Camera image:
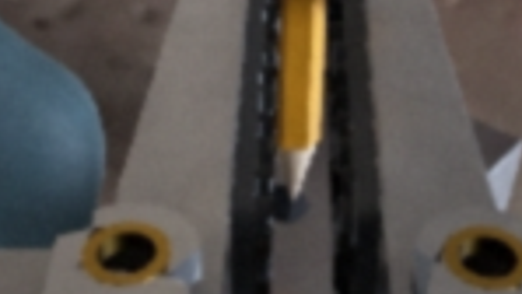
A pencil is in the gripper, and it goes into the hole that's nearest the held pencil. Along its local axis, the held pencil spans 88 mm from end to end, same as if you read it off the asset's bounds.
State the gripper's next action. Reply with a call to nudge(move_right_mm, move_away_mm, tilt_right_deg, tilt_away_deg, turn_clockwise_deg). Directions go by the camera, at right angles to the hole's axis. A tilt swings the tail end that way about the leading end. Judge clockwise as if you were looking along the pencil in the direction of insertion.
nudge(-2.6, 2.4, 5, -1, 0)
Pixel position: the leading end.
(293, 200)
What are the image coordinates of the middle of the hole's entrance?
(276, 202)
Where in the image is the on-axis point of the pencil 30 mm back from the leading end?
(298, 36)
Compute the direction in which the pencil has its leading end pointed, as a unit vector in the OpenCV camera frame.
[-0.03, 0.87, 0.48]
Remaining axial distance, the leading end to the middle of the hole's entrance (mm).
2.8 mm
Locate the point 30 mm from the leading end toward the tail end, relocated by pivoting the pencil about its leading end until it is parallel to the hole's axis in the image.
(316, 40)
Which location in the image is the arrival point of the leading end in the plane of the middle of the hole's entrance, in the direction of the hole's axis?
(291, 213)
